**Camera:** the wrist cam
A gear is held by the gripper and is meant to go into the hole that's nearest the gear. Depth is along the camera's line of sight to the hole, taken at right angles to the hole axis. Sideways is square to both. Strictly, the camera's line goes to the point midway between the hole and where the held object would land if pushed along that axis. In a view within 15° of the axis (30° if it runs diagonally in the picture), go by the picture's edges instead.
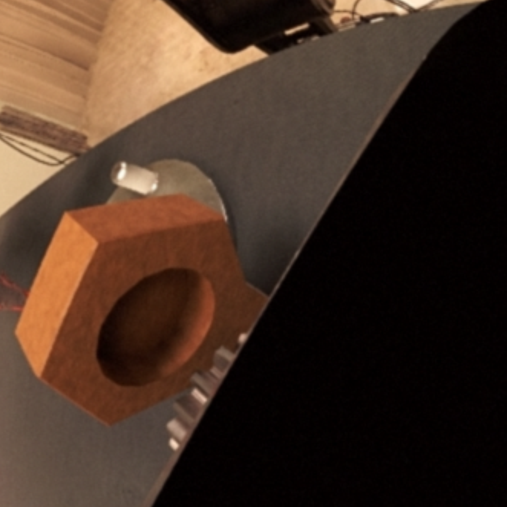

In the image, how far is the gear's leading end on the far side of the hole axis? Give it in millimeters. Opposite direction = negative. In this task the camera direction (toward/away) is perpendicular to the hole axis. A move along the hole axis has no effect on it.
6

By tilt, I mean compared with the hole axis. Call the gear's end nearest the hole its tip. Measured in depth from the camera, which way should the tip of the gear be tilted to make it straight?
Away from the camera

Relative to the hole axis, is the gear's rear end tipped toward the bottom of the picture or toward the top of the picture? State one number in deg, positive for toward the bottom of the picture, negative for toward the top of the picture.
-2.3

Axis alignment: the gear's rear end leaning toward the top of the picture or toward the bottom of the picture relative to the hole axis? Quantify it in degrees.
2.3° up
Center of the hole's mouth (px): (159, 331)
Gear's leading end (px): (225, 392)
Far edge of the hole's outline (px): (188, 359)
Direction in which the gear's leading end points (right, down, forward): [-0.70, -0.54, 0.47]

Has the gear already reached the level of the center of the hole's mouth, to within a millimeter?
No
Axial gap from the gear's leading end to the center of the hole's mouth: 27 mm
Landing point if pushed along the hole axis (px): (169, 338)
